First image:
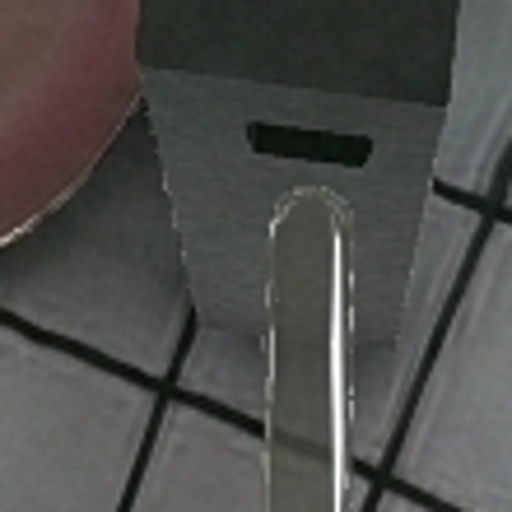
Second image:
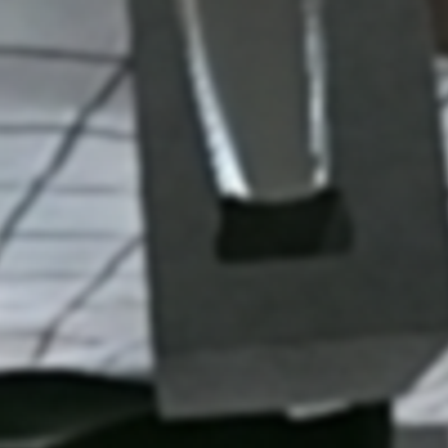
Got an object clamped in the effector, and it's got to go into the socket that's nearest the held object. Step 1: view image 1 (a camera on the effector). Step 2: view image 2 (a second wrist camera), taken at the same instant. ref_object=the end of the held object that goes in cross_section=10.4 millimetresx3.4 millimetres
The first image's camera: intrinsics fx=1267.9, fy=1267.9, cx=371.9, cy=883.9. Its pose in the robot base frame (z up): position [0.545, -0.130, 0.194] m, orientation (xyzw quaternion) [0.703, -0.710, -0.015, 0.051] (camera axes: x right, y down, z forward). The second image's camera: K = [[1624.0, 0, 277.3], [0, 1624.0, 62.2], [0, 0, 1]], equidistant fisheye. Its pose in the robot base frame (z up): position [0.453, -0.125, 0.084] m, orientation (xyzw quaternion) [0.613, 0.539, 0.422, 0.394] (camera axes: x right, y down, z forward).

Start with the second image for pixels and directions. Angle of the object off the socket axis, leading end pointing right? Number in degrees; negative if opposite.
5

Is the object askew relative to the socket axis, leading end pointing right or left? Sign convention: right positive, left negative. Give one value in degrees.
5

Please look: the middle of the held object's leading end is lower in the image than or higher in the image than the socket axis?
Higher

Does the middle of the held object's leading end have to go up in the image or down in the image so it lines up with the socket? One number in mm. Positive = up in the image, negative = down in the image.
-3.0

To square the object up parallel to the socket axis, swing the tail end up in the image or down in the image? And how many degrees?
0 deg

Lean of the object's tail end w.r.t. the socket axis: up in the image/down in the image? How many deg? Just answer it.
0 deg

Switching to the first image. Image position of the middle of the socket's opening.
(309, 145)

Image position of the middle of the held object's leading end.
(311, 190)

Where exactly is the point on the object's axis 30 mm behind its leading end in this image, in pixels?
(307, 459)

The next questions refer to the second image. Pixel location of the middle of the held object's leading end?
(276, 188)

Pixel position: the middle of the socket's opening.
(283, 225)

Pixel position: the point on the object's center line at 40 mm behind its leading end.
(257, 48)

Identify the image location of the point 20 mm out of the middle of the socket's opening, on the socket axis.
(294, 171)

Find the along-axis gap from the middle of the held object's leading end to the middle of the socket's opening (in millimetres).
3.4 mm

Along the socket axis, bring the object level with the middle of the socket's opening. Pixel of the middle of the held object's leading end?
(274, 197)

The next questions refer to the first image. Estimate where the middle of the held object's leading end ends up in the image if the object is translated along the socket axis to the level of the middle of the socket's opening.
(314, 159)
